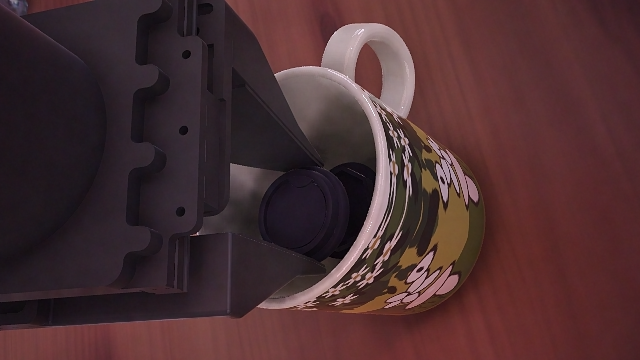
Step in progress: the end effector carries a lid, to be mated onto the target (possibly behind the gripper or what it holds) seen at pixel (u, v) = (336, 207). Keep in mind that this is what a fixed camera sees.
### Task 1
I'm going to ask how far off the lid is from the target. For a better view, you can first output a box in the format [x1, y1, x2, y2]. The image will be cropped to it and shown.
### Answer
[220, 130, 410, 320]
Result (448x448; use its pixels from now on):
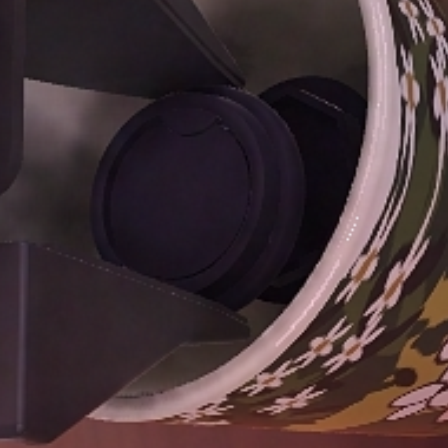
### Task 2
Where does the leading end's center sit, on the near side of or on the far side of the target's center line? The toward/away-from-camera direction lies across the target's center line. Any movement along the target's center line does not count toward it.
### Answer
Far side
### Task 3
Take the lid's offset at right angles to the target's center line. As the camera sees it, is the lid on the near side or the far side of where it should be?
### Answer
the far side
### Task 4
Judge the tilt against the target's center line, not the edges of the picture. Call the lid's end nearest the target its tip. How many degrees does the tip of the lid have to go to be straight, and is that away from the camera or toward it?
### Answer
6°, toward the camera
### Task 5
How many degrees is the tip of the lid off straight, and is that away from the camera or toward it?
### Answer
6°, away from the camera
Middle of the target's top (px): (275, 183)
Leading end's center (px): (201, 204)
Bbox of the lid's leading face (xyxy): [103, 87, 305, 325]
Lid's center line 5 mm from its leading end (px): (182, 197)
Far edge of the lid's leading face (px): (111, 174)
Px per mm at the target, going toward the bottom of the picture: 6.6
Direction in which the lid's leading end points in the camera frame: [0.53, 0.24, 0.81]
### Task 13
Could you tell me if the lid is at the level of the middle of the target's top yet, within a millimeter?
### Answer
No
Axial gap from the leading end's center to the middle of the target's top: 10.0 mm
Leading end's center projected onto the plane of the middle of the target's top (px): (242, 217)
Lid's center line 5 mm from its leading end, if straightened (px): (179, 197)
